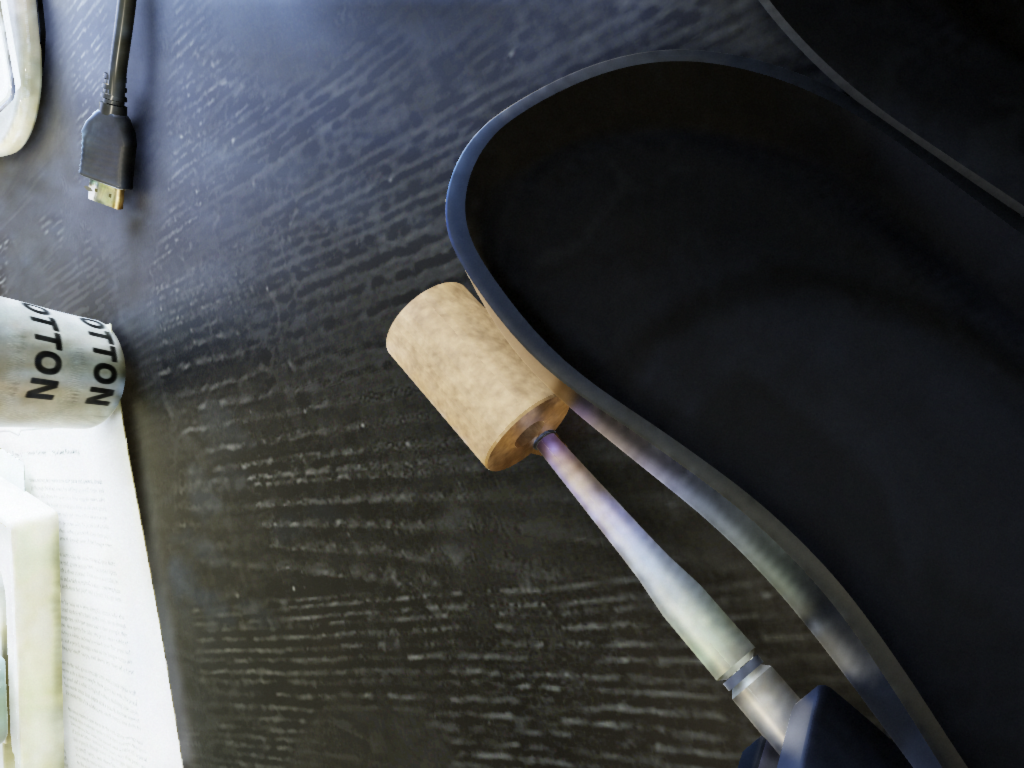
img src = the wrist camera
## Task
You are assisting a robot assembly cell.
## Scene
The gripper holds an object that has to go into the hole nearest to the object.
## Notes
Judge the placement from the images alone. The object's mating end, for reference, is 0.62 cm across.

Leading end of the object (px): [543, 438]
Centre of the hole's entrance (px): [529, 434]
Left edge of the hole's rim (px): [515, 447]
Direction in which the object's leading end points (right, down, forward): [-0.58, -0.68, 0.45]
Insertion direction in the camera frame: [-0.63, -0.68, 0.37]
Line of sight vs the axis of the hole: 72 degrees

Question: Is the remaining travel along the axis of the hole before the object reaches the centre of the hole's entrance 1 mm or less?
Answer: Yes
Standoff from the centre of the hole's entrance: 0 mm
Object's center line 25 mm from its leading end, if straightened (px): [620, 524]
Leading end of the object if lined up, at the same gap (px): [530, 435]
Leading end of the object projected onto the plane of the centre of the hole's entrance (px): [542, 437]

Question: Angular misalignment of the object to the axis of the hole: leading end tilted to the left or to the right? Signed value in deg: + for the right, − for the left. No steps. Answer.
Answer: +2

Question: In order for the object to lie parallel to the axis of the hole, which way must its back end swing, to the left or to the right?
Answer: Right

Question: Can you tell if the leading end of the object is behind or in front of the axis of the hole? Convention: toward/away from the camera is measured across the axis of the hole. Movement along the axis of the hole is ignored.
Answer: Behind

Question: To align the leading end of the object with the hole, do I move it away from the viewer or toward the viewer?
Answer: Toward

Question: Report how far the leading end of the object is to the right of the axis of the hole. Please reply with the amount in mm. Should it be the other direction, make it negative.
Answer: +2

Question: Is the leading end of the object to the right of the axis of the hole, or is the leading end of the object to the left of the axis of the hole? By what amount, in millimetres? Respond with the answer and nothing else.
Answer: 2 mm right

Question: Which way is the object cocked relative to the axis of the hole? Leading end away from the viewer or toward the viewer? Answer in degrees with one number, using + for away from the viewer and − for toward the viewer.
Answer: +5
